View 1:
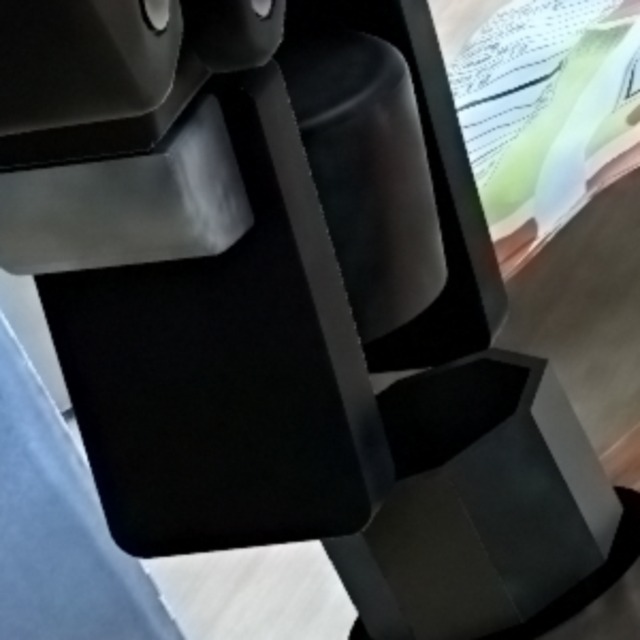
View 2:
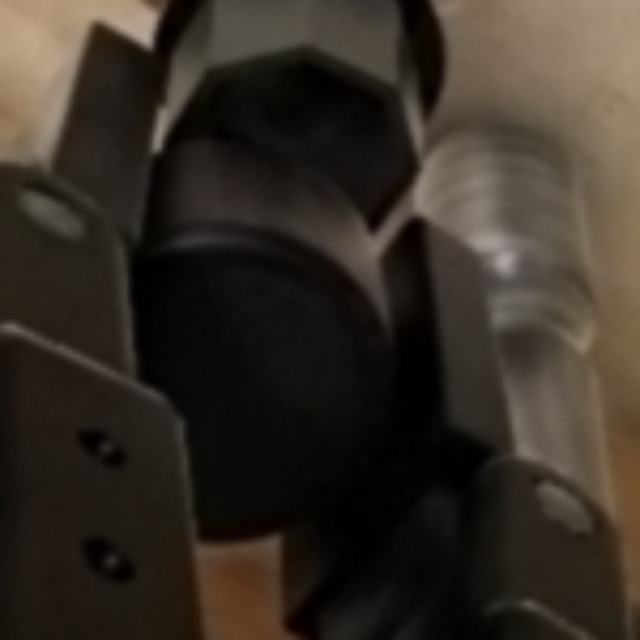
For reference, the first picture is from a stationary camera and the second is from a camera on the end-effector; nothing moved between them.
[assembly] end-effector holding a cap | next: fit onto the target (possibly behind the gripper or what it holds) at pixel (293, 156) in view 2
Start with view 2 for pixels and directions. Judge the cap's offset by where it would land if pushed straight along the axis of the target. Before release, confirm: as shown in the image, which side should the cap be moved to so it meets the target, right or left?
Right

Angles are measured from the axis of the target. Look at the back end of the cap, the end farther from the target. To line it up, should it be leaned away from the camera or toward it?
Away

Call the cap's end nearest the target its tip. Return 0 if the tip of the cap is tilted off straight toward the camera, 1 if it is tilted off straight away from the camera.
1

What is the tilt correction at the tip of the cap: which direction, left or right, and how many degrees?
Right, 2°

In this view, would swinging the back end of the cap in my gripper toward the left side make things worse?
No

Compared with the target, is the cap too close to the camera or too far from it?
Too far
